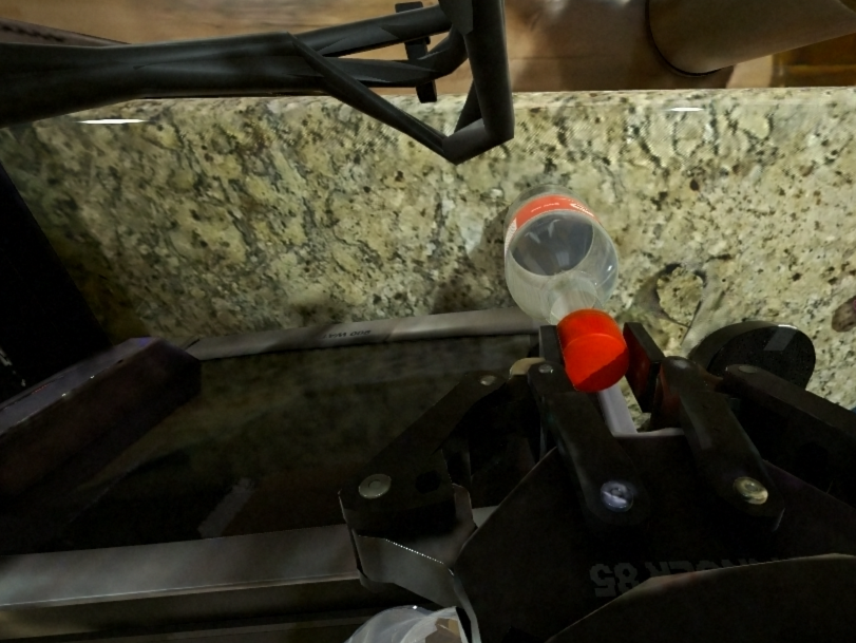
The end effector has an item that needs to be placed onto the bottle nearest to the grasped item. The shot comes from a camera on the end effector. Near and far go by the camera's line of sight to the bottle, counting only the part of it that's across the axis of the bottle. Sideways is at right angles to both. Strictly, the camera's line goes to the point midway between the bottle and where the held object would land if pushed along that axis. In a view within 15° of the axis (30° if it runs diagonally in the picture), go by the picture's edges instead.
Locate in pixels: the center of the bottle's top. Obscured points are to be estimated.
[572, 302]
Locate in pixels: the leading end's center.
[586, 339]
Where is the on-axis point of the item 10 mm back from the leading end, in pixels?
[589, 351]
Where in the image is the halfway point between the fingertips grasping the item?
[586, 345]
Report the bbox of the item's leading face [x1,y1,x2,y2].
[552, 308, 620, 367]
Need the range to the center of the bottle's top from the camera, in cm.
20.3 cm
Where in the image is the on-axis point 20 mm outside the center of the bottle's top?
[577, 319]
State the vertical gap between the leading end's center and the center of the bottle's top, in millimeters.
34.6
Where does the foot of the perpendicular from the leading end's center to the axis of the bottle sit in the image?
[582, 333]
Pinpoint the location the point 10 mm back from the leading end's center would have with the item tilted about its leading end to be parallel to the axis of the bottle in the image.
[589, 351]
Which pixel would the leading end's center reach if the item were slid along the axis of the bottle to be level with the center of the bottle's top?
[575, 307]
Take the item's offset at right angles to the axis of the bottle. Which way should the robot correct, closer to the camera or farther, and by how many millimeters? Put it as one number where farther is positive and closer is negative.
-3.5 mm
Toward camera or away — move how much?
3.5 mm toward the camera.
